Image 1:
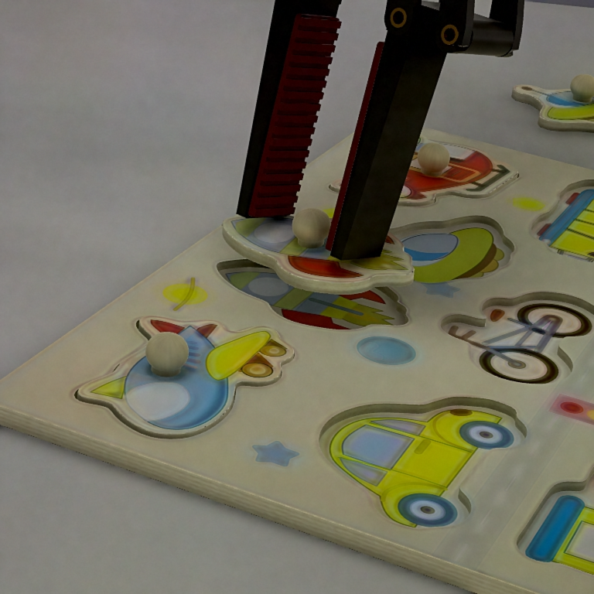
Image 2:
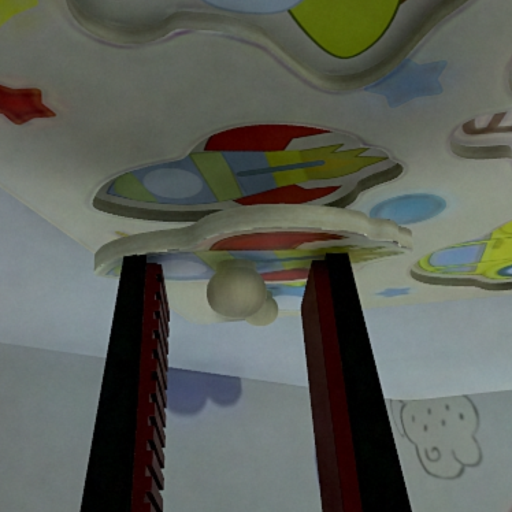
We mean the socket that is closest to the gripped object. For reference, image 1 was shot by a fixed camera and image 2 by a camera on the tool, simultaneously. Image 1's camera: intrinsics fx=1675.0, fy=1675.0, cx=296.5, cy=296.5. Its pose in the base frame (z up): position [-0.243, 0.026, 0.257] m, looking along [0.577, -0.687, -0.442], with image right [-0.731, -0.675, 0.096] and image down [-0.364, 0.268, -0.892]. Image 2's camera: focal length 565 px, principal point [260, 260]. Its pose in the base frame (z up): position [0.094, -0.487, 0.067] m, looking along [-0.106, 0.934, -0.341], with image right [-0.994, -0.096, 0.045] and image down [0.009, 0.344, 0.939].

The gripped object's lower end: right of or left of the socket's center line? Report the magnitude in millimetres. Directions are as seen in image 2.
Right, 0.6 mm

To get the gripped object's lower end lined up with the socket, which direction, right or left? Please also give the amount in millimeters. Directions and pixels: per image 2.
Left, 0.6 mm

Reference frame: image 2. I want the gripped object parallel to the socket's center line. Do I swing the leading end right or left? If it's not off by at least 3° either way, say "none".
none

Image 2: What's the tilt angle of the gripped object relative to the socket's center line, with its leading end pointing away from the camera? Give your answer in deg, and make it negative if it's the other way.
-5.1

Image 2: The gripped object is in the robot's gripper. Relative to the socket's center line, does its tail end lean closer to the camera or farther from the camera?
Farther

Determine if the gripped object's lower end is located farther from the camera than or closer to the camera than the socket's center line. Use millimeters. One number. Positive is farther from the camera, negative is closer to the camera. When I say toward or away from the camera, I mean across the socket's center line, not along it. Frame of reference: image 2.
0.0
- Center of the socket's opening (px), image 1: [313, 291]
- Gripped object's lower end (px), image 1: [319, 255]
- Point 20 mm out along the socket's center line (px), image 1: [319, 238]
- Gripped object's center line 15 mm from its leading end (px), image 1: [321, 216]
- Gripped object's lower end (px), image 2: [249, 242]
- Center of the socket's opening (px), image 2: [244, 186]
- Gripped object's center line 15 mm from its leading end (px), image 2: [251, 310]
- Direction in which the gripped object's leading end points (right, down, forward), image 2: [-0.03, -0.97, 0.26]
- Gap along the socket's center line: 13.8 mm
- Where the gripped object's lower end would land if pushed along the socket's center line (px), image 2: [246, 186]
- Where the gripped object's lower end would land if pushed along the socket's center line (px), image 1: [315, 292]
